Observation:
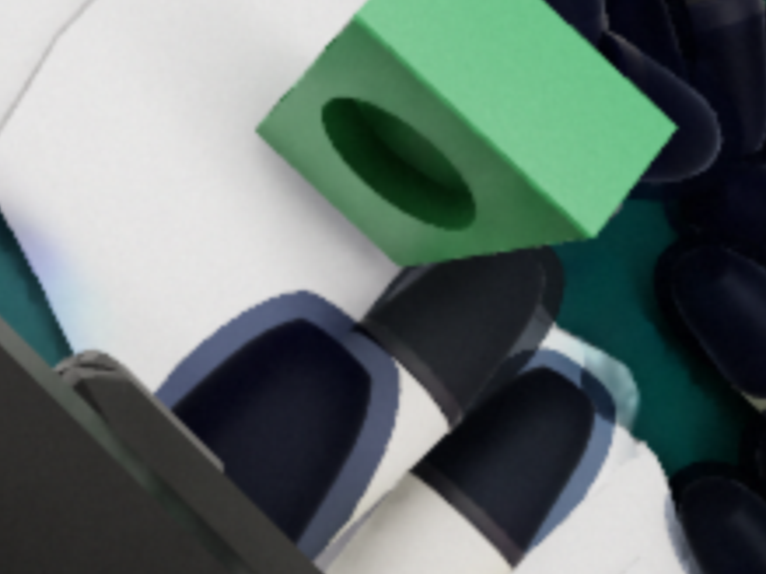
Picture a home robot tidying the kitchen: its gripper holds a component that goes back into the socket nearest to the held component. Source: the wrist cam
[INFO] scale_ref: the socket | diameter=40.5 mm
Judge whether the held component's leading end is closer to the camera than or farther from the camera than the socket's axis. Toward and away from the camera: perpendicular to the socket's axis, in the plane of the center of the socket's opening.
Closer
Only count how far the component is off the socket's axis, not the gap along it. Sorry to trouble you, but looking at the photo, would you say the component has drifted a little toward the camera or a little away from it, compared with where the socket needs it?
toward
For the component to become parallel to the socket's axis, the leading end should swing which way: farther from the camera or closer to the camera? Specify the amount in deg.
Closer, 1 deg
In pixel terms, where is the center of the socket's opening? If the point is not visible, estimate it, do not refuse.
(394,165)
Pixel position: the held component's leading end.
(351,329)
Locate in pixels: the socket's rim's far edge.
(376,193)
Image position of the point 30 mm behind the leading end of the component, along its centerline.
(251,450)
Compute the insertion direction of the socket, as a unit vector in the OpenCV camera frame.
[0.66, -0.71, 0.24]
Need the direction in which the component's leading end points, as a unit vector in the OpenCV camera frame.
[0.67, -0.70, 0.26]
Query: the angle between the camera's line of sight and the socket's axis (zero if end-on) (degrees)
67 deg
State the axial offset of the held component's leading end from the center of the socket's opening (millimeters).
35 mm
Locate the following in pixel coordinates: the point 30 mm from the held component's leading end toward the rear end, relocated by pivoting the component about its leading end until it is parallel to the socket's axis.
(251,450)
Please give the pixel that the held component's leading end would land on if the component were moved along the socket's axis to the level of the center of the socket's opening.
(456,202)
